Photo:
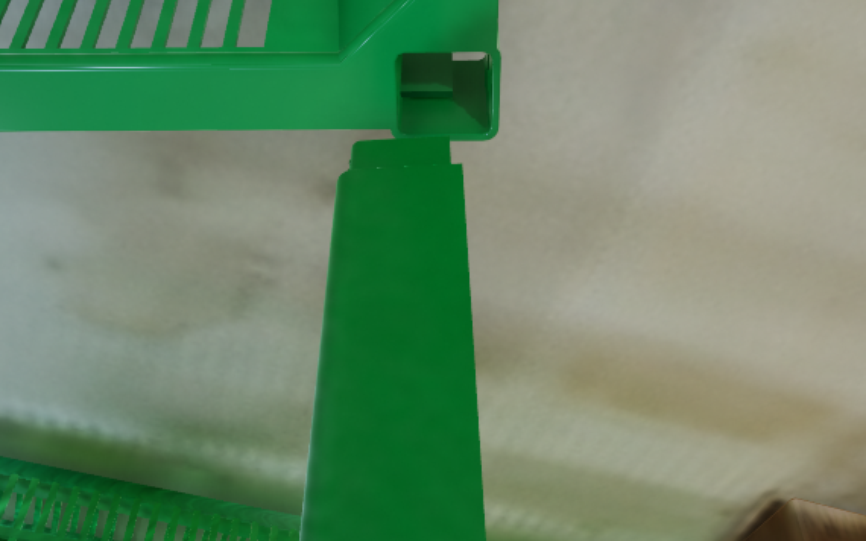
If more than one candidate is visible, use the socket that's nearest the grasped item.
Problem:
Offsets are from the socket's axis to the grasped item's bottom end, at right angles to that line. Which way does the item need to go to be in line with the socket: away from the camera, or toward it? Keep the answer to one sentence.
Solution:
It needs to go toward the camera.
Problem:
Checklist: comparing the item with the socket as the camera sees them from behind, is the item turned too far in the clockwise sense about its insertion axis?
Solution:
No
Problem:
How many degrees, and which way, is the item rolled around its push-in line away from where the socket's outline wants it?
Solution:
2.5° counterclockwise.
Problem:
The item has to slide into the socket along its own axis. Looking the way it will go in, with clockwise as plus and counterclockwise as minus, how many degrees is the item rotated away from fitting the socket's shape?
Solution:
-2.5°
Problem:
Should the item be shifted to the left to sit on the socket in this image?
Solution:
No
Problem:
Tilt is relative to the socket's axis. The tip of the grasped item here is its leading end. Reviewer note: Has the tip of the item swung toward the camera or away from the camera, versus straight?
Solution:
The tip has swung 2.7° away from the camera.
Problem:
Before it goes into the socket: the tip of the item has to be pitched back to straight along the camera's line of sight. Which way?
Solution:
Toward the lens
